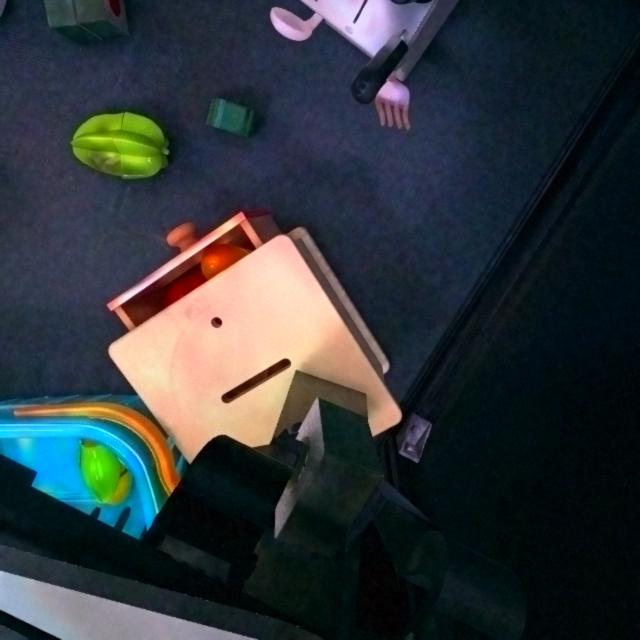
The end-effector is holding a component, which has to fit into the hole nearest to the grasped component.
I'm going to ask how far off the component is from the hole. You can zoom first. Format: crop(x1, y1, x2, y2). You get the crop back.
crop(150, 350, 430, 630)
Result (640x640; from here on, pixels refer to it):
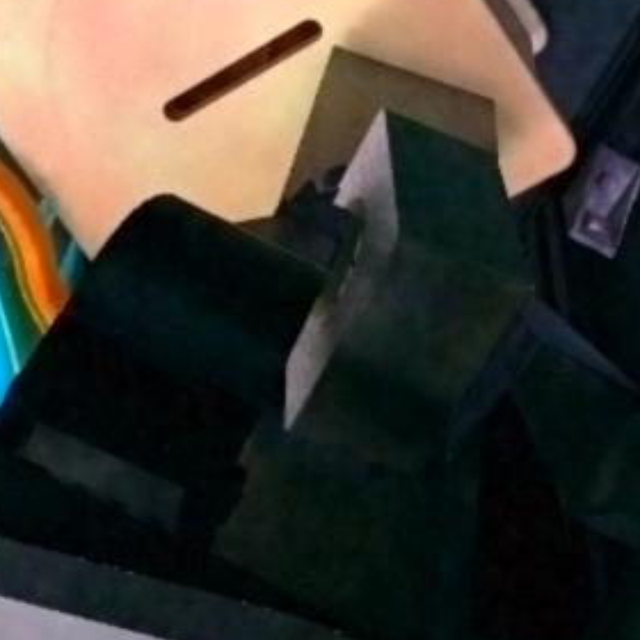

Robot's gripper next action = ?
Tilt the component's rear end 8.4° left, pivoting on its leading end. Turn it 9.3° clockwise, as seen from its rear end. Shift the component 2.2 mm farther from the camera. Then slide it straight in.

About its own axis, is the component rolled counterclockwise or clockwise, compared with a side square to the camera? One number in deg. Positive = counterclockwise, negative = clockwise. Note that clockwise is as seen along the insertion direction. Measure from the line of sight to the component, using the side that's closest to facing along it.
22.1

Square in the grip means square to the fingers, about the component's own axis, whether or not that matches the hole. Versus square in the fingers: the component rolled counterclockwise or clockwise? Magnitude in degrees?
counterclockwise, 10.3°

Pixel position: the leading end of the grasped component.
(346, 369)

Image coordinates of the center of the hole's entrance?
(337, 387)

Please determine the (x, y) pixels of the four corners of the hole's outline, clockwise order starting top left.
(288, 298), (410, 340), (396, 497), (246, 446)

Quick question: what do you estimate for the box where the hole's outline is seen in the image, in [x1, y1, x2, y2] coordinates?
[246, 298, 410, 497]

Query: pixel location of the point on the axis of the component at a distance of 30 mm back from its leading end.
(431, 224)

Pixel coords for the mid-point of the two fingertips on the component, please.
(405, 264)

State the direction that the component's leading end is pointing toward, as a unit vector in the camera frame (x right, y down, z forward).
[-0.45, 0.85, 0.28]

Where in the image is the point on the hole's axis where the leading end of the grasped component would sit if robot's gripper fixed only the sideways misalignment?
(347, 360)

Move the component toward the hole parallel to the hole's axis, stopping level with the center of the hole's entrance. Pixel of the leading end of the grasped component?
(336, 396)
